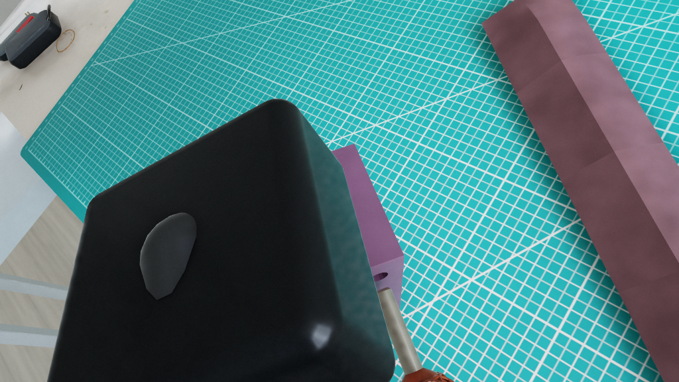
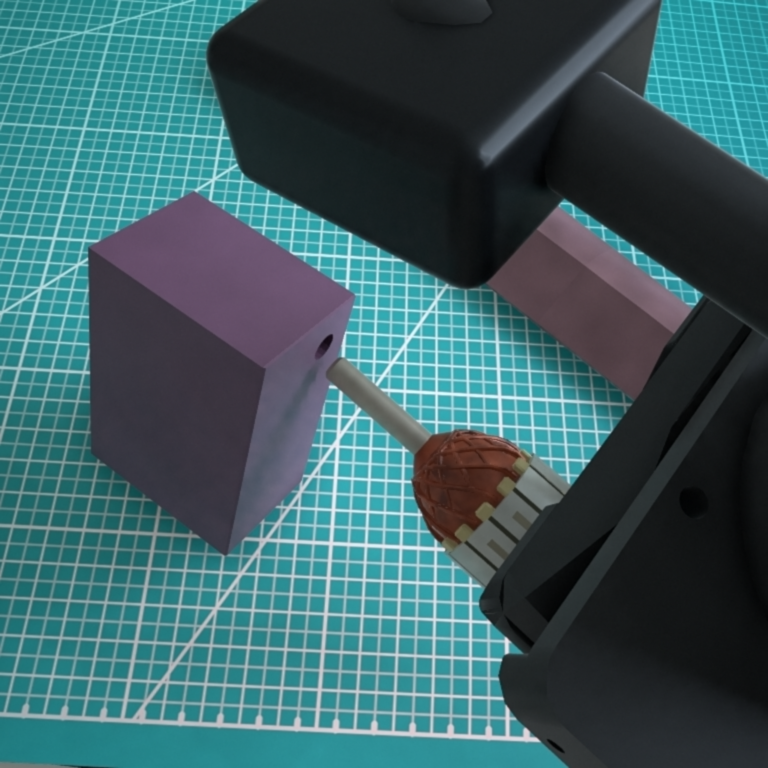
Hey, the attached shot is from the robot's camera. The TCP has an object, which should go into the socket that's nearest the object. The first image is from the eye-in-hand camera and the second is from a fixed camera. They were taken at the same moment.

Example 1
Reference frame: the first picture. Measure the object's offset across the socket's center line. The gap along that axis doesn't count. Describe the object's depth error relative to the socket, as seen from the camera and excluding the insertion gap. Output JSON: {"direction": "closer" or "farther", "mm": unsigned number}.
{"direction": "farther", "mm": 3.2}
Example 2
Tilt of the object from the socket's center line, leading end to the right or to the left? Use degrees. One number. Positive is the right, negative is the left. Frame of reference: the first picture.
0
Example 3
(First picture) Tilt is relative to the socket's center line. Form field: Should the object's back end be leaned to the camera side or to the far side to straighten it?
The back end should be leaned 13° to the camera side.
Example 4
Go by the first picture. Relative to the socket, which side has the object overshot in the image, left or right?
Left
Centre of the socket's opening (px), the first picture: (378, 277)
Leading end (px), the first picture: (381, 289)
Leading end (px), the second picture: (332, 365)
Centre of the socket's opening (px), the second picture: (324, 347)
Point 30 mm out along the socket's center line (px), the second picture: (428, 417)
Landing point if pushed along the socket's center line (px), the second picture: (320, 357)
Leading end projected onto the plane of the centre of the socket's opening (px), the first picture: (377, 280)
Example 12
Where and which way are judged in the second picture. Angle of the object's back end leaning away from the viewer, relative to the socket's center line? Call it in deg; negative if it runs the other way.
10
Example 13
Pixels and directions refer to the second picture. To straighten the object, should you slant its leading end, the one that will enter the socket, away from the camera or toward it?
away
